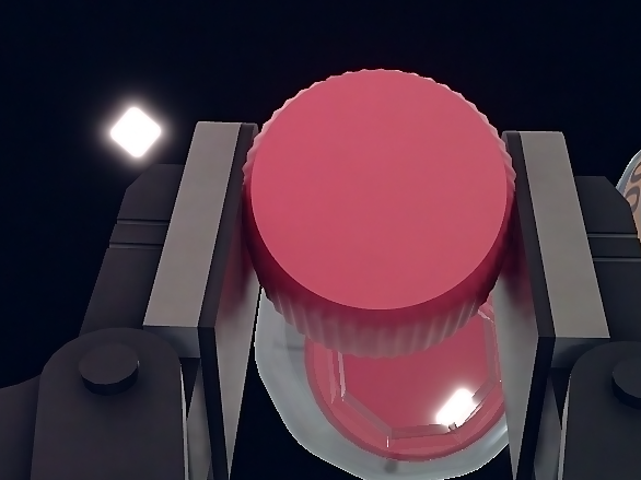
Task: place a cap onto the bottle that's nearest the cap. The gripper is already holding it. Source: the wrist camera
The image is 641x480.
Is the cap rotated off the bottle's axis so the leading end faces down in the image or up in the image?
down
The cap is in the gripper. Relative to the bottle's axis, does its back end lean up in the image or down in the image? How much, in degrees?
up, 16°
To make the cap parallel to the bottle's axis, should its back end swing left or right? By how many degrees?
left, 1°
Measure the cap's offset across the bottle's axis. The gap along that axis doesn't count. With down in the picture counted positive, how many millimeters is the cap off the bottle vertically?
-15.8 mm
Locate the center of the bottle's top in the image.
(416, 359)
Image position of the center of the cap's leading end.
(377, 233)
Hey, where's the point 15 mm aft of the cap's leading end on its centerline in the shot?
(378, 189)
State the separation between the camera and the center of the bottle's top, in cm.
15.0 cm
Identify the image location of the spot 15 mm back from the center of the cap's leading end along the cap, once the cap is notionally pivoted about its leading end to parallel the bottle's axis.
(376, 227)
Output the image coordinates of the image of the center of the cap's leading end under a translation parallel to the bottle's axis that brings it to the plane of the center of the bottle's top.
(378, 239)
